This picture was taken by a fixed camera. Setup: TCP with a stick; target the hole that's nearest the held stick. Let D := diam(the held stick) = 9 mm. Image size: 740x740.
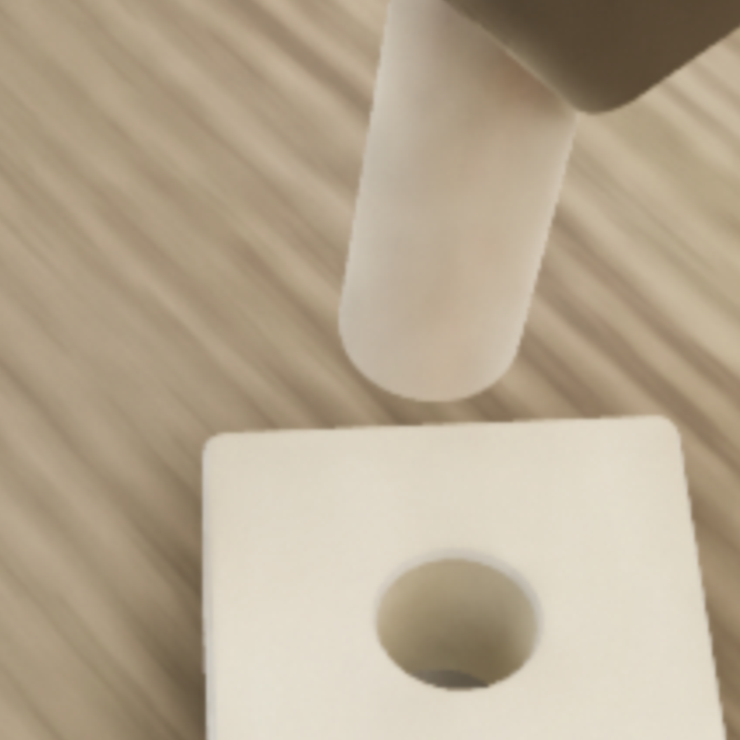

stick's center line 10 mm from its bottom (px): (456, 198)
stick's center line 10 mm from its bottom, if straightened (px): (444, 190)
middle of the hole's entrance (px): (458, 615)
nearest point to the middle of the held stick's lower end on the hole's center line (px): (499, 342)
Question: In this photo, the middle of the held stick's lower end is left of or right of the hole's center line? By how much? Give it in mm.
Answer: 3.5 mm left
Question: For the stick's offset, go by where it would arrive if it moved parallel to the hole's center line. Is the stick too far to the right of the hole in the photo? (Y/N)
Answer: N
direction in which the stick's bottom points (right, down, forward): [-0.05, 0.48, 0.88]
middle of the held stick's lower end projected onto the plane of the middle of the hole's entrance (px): (397, 605)
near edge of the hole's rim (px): (449, 684)
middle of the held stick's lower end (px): (428, 332)
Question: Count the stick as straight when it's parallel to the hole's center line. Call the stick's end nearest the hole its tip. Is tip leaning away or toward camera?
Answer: away
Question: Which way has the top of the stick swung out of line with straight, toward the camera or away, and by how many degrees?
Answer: Toward the camera, 2°
